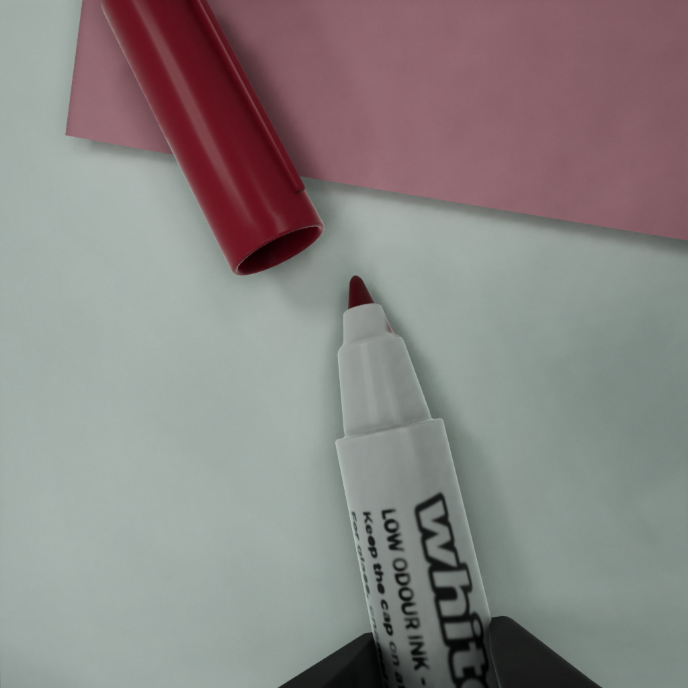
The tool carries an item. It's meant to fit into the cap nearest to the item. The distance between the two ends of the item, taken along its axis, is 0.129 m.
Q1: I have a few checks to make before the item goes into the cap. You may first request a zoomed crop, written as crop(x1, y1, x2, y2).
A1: crop(130, 150, 490, 510)
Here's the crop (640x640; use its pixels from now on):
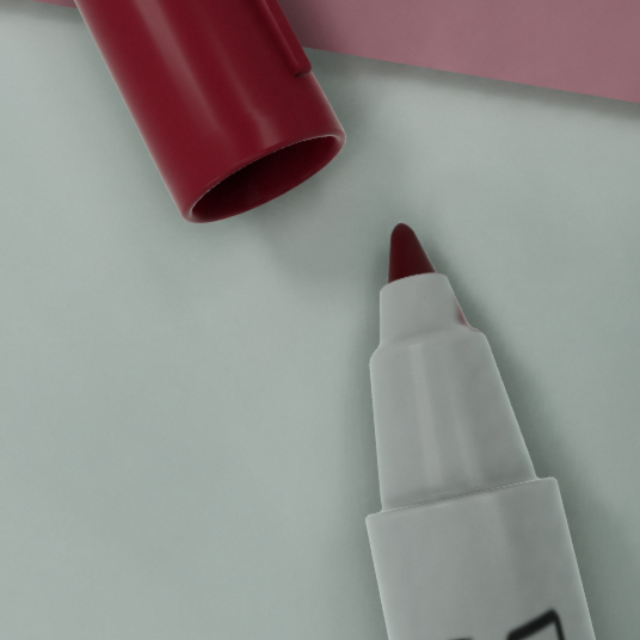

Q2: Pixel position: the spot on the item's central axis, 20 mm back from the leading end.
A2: [446, 437]

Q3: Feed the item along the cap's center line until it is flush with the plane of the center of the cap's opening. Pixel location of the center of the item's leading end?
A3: [360, 145]

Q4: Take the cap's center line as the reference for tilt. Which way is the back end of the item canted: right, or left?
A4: It's canted left.

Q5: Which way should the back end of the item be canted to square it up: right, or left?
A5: It should be canted right.

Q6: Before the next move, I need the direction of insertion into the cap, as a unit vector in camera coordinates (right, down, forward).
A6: [-0.46, -0.89, 0.01]

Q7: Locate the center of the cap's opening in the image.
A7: [267, 180]

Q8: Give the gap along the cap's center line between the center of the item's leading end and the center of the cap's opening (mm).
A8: 8

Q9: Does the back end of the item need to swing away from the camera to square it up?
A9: Yes

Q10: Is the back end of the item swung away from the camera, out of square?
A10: No

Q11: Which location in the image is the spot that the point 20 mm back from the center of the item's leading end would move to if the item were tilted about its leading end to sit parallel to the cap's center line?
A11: [502, 416]

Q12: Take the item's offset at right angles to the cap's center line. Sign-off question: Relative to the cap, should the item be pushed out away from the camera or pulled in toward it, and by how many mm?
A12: In toward the camera, 5 mm

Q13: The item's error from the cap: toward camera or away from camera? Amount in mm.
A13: Away from camera, 5 mm.

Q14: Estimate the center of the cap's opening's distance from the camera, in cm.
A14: 7.2 cm

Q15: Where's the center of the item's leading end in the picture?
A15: [399, 220]
